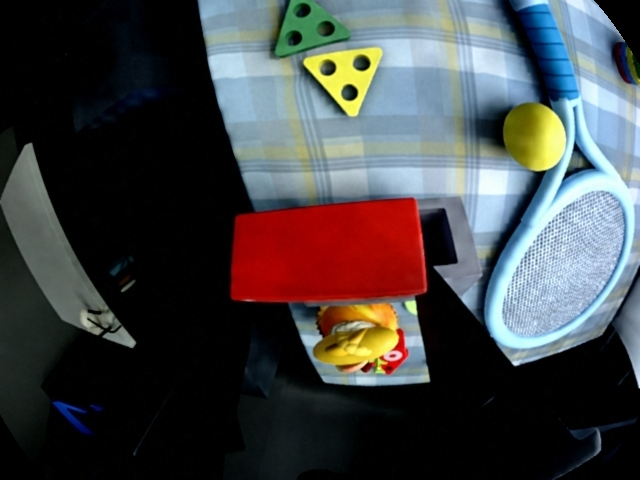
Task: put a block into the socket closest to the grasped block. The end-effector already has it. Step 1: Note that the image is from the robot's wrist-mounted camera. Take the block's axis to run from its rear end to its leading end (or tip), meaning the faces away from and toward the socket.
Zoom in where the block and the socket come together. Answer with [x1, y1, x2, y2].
[170, 90, 560, 480]
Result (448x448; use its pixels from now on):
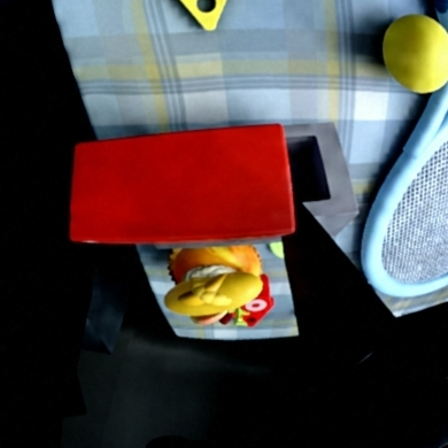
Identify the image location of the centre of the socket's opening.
[256, 171]
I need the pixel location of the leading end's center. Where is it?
[189, 201]
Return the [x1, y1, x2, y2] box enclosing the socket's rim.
[185, 135, 331, 211]
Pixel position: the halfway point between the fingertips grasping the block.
[190, 206]
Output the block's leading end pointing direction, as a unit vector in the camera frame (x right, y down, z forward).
[0.20, 0.26, 0.95]
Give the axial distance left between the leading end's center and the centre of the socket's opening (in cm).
2.38 cm
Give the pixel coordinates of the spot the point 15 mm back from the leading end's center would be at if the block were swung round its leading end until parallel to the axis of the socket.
[180, 182]
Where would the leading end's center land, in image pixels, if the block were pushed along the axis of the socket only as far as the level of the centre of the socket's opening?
[199, 223]
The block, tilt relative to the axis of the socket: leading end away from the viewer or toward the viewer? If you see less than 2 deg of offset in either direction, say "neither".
away
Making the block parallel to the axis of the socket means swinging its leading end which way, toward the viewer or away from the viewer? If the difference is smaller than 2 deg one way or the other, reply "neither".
toward
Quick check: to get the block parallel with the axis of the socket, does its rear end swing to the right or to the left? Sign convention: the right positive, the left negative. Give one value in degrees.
-1
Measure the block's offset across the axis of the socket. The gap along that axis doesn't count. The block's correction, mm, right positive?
27.6 mm
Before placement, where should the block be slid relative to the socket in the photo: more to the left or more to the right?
It should be slid more to the right.
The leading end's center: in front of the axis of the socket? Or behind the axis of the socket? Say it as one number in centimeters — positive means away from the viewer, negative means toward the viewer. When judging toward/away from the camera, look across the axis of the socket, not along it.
-2.09
